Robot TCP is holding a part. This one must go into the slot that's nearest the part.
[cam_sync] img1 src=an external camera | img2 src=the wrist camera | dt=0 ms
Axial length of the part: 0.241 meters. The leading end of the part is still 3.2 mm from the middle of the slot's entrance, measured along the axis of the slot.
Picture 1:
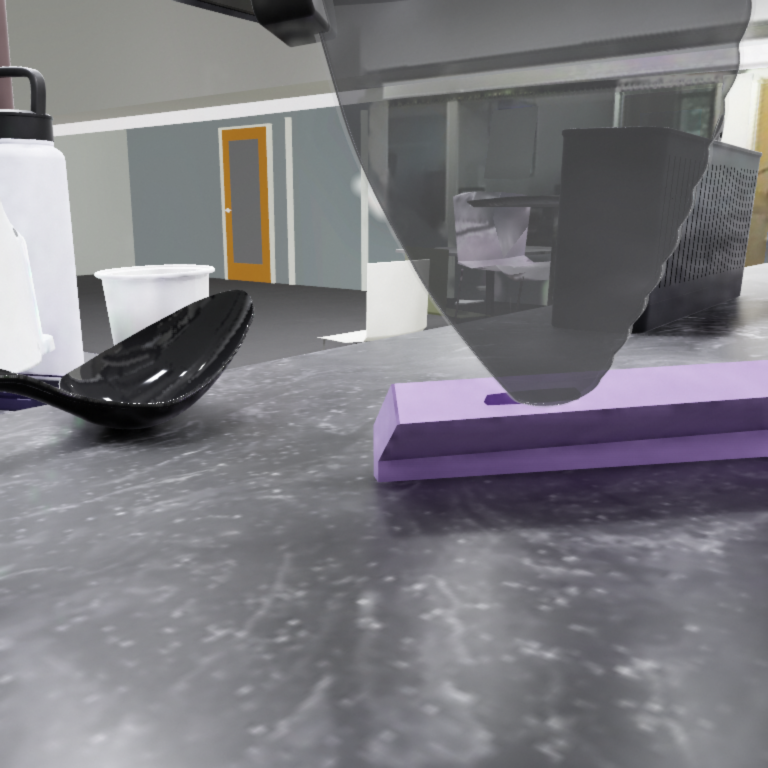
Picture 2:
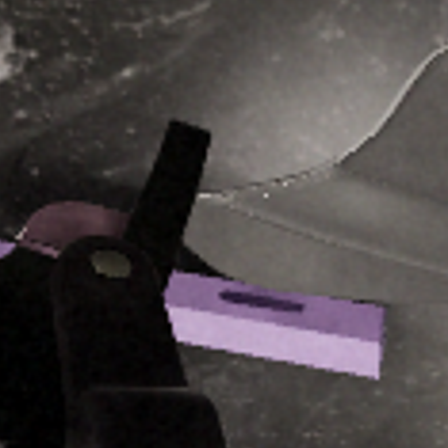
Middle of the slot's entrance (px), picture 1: (532, 396)
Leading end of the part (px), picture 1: (555, 404)
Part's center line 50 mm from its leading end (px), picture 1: (551, 270)
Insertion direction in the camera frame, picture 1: [-0.15, 0.37, 0.92]
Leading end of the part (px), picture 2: (249, 282)
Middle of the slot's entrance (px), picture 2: (261, 302)
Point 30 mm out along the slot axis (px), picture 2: (251, 257)
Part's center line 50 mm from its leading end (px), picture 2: (288, 256)
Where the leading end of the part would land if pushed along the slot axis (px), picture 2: (251, 287)
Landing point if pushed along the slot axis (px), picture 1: (551, 409)
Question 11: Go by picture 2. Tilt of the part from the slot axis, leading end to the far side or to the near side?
Far side
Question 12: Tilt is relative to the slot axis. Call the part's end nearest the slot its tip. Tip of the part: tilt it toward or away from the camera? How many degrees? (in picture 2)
Toward, 19°
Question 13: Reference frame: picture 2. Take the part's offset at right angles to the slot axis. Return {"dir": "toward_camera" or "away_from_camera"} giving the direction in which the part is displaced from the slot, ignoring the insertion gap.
{"dir": "away_from_camera"}
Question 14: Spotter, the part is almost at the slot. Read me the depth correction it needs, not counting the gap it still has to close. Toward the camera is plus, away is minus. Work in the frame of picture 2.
+4.9 mm
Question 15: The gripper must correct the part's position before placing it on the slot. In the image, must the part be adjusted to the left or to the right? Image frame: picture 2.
To the right
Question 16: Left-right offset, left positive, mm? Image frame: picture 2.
1.9 mm
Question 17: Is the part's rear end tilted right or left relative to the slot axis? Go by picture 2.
Right
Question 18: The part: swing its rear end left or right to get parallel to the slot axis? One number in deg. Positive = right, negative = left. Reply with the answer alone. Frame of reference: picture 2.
-11
